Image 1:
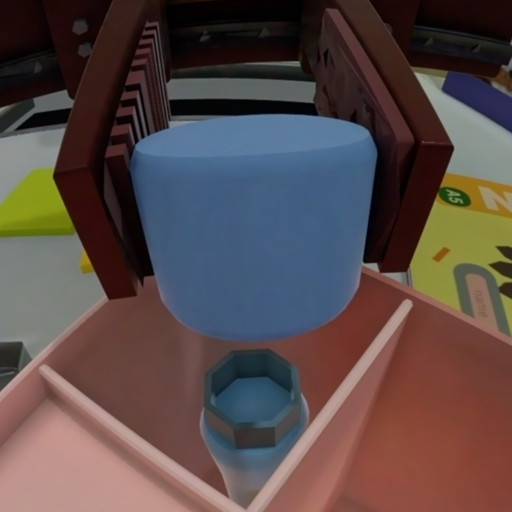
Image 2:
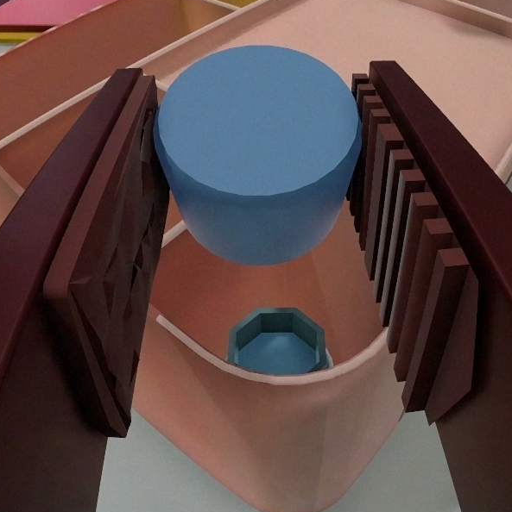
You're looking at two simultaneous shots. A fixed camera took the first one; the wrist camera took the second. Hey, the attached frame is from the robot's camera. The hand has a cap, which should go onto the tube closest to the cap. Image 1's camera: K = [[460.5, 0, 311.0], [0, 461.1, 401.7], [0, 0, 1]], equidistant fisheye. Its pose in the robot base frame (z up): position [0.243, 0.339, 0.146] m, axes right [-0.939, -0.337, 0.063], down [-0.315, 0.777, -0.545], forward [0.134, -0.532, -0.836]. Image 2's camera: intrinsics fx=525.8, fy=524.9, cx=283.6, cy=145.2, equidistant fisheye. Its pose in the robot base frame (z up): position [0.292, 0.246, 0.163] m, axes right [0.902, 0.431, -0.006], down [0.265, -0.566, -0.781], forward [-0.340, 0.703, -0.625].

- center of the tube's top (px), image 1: [251, 386]
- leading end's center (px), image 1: [259, 288]
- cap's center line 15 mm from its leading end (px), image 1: [253, 179]
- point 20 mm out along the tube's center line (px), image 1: [246, 317]
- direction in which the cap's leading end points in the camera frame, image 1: [-0.01, 0.72, 0.69]
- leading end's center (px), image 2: [260, 198]
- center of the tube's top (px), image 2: [276, 347]
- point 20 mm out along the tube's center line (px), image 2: [274, 289]
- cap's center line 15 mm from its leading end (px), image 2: [258, 139]
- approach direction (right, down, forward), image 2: [0.01, 0.78, 0.62]
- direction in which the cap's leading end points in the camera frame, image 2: [-0.02, 0.62, 0.79]
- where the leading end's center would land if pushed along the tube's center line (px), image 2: [266, 313]
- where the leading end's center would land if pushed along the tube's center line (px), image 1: [264, 420]
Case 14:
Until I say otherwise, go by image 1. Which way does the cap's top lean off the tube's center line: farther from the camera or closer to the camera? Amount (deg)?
13 degrees farther
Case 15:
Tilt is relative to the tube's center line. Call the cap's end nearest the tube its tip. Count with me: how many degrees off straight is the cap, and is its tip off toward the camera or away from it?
13 degrees, toward the camera.
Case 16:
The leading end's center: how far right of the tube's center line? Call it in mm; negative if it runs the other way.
+2.1
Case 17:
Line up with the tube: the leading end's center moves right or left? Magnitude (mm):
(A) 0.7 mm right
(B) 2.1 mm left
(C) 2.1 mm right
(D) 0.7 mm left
B
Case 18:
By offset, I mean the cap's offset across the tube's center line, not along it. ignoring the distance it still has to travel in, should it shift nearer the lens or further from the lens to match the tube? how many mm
further from the lens, 8.2 mm
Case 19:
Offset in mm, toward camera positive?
8.2 mm
